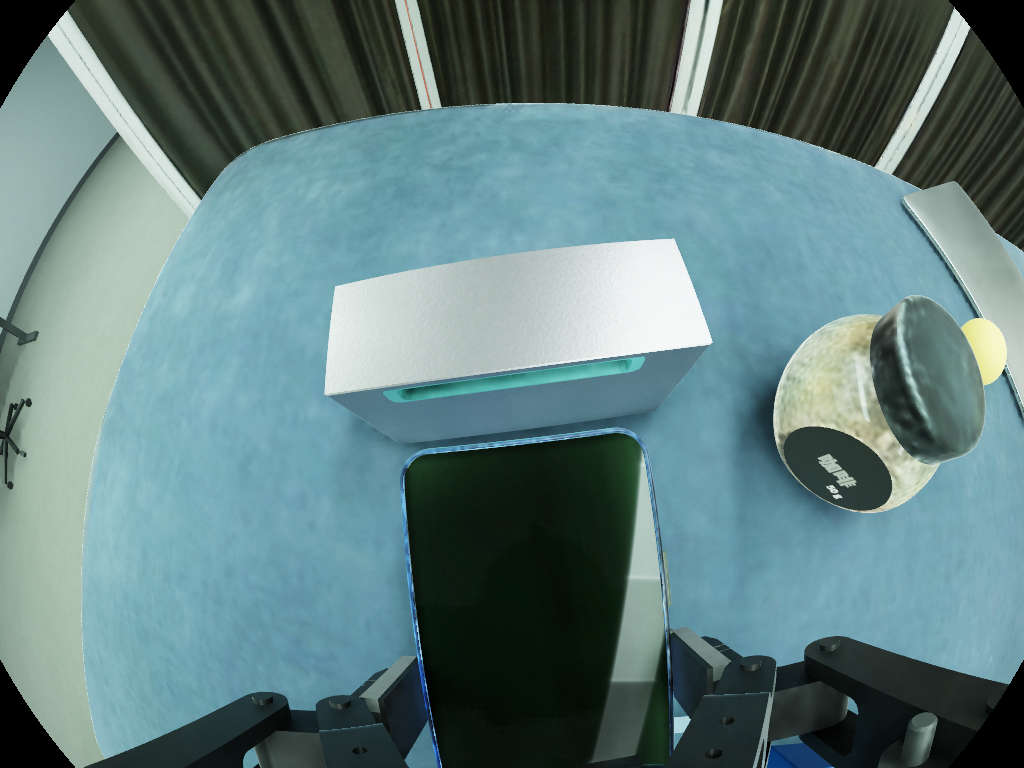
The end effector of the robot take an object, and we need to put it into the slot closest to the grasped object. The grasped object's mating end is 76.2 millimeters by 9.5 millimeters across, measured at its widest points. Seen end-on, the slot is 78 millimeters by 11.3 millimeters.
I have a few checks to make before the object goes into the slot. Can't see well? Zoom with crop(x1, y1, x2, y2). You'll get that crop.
crop(260, 178, 850, 768)
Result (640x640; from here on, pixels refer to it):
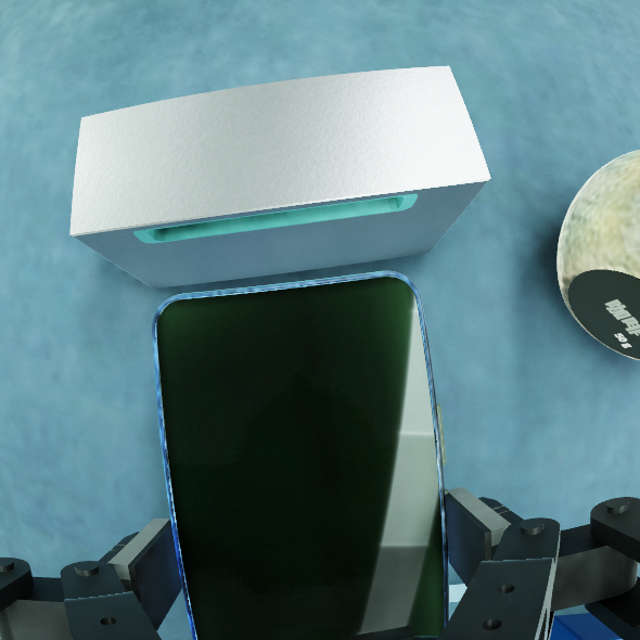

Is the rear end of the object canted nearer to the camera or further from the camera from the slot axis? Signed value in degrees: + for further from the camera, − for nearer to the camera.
1.8

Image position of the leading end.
(281, 284)

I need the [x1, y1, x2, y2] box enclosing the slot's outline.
[145, 195, 405, 242]

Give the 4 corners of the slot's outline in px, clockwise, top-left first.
(145, 230), (405, 195), (398, 210), (157, 242)

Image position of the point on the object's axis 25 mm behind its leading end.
(291, 373)

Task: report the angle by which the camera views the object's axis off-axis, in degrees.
79.0

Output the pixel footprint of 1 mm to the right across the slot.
3.3

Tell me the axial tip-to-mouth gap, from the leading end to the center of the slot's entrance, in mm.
20.3

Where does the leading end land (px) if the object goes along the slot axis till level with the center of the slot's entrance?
(273, 217)
